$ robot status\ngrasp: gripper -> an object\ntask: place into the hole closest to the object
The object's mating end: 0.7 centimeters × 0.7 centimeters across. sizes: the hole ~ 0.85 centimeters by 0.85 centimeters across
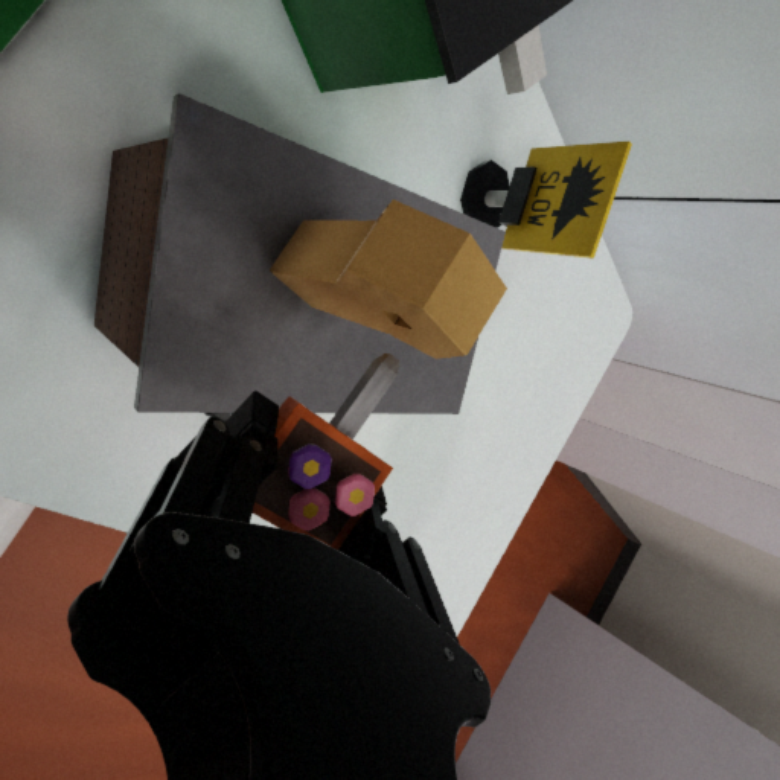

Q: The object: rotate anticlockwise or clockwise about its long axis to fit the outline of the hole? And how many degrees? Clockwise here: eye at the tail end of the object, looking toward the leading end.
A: Hard to tell from this view: somewhere between 36° clockwise and 4° clockwise. I'd look again from closer, or from another side.
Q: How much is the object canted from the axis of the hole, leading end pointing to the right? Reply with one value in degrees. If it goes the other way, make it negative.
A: 3
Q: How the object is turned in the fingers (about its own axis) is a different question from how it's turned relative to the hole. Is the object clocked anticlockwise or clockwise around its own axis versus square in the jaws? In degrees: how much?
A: Unclear from this view: somewhere between 17° clockwise and 15° anticlockwise. I'd look again from closer, or from another side.
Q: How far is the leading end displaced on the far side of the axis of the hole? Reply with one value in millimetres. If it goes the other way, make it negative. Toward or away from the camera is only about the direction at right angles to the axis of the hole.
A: 1.9
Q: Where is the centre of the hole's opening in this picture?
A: (396, 319)
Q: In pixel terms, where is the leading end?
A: (392, 357)
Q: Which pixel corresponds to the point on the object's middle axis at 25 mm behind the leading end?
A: (346, 423)
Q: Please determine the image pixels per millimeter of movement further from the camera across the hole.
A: 0.8
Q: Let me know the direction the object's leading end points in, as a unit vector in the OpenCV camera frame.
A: [0.57, -0.82, 0.12]
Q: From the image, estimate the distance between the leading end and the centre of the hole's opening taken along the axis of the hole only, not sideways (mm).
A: 10.2
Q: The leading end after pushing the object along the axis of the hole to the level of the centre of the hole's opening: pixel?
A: (409, 330)
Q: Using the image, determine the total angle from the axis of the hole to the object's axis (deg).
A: 3
